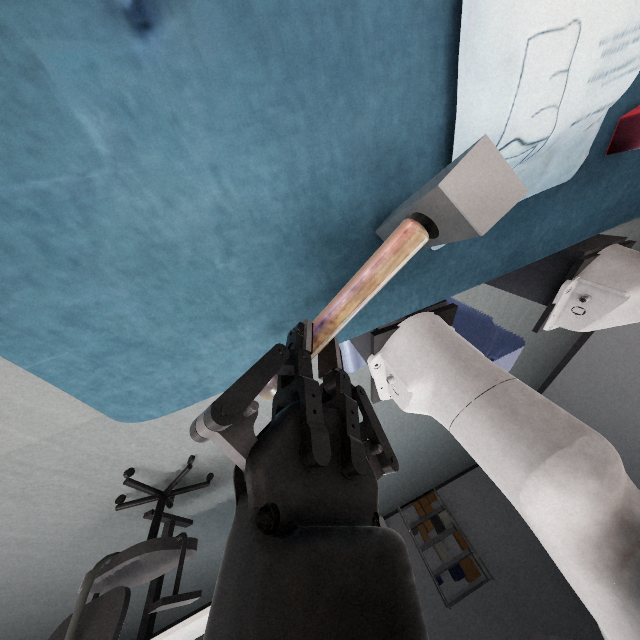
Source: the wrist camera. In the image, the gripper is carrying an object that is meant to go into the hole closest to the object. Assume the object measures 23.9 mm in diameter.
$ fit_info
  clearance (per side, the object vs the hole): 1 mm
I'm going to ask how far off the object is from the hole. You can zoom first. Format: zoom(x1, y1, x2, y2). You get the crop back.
zoom(340, 170, 480, 310)
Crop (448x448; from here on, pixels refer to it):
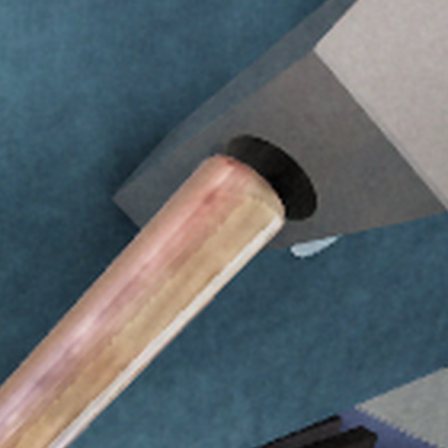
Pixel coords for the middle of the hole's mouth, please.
(269, 179)
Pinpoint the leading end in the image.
(248, 187)
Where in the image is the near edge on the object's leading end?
(262, 172)
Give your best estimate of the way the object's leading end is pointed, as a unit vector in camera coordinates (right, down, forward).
[0.65, -0.71, -0.28]
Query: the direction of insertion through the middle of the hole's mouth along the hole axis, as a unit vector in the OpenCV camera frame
[0.67, -0.71, -0.19]
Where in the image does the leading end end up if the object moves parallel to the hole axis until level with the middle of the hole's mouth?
(263, 171)
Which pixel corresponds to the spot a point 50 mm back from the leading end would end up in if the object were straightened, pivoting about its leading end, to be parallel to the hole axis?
(94, 348)
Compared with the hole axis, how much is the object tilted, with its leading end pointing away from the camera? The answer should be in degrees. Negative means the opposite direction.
-5
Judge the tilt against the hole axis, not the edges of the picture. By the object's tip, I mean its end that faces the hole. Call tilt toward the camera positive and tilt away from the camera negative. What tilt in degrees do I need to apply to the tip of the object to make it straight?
-5°
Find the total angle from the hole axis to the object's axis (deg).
5°
